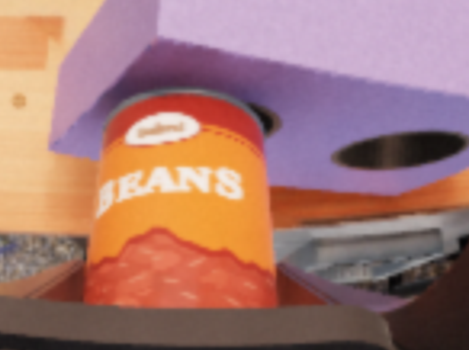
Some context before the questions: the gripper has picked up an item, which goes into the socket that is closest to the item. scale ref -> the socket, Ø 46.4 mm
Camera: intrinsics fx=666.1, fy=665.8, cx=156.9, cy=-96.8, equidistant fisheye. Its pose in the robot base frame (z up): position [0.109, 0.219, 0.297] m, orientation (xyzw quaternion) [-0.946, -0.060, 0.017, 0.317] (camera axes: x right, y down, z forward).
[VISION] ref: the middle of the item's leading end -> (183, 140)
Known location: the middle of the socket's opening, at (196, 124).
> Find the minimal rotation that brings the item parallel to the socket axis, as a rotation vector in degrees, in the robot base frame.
[23, 1, -1]

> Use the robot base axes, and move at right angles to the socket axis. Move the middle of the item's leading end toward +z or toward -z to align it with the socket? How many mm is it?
Hard to tell from this view: somewhere between 22.0 mm -z and 9.0 mm -z. I'd look again from closer, or from another side.

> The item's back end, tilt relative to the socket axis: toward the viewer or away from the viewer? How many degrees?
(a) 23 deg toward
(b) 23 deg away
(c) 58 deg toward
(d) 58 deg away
a

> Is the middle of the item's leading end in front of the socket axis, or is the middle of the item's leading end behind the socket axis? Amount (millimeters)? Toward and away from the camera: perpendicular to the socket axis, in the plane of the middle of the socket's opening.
Hard to tell from this view: somewhere between 18.0 mm in front and 4.0 mm in front. I'd look again from closer, or from another side.

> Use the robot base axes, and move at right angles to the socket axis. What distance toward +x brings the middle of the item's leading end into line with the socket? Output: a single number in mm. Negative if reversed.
+4.2

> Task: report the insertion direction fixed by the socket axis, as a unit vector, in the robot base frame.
[-0.06, 1.00, 0.00]

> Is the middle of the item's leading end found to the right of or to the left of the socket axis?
Left

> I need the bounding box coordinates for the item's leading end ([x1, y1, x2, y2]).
[102, 85, 264, 186]

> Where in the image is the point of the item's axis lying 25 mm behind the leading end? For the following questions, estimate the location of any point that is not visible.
(181, 215)

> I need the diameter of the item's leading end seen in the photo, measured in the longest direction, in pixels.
162 px

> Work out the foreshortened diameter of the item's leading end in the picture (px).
101 px

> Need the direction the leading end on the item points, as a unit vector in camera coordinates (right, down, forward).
[0.04, -0.50, 0.86]

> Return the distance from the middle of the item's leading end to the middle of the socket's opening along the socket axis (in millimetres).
9.8 mm

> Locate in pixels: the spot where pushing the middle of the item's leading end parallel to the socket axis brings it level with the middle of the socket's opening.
(184, 107)
